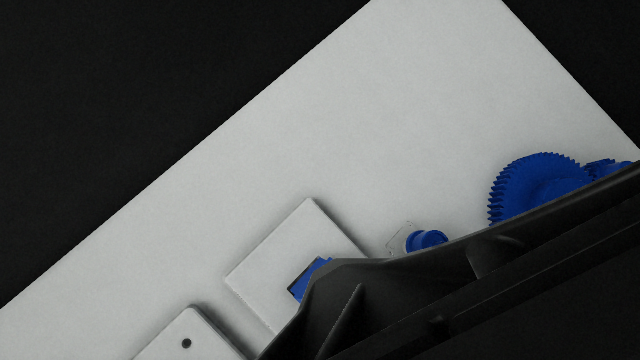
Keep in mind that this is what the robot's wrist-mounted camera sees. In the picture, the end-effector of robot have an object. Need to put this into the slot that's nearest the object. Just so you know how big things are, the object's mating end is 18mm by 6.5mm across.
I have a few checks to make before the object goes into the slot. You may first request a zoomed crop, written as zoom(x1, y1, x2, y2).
zoom(270, 230, 370, 330)
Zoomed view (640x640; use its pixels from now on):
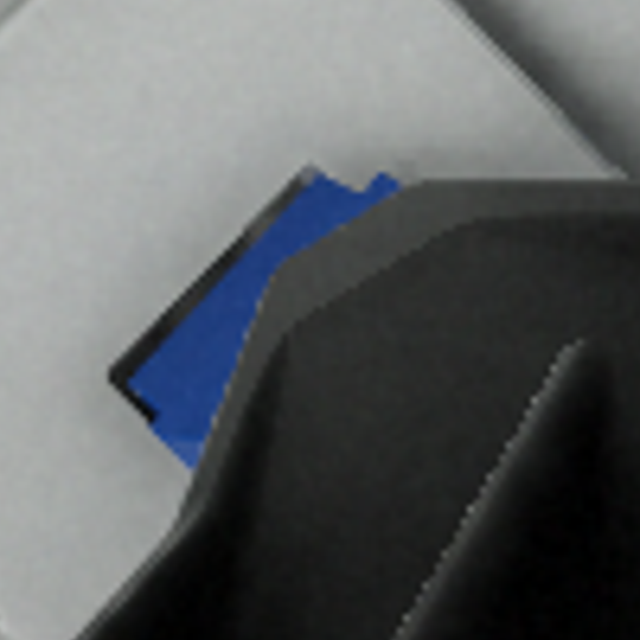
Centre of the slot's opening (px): (249, 307)
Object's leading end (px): (256, 309)
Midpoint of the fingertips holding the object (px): (415, 290)
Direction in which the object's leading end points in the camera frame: [-0.39, -0.03, 0.92]
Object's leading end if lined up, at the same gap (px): (261, 311)
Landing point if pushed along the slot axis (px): (245, 304)

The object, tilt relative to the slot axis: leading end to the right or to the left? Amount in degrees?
Unclear from this view: probably between 32° left and 3° left. A closer look or another angle would help.

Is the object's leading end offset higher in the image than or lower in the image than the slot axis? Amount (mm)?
Higher, 0.2 mm

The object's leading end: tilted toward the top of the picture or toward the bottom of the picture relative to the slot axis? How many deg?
Hard to tell from this view: probably between 23° up and 5° down. A closer look or another angle would help.

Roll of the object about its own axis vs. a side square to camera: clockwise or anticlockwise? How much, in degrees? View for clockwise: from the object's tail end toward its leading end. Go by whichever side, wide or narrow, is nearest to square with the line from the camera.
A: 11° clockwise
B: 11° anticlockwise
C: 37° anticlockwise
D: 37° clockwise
A

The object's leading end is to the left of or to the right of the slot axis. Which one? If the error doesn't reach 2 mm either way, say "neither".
neither
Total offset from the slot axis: 0.3 mm
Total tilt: 16°
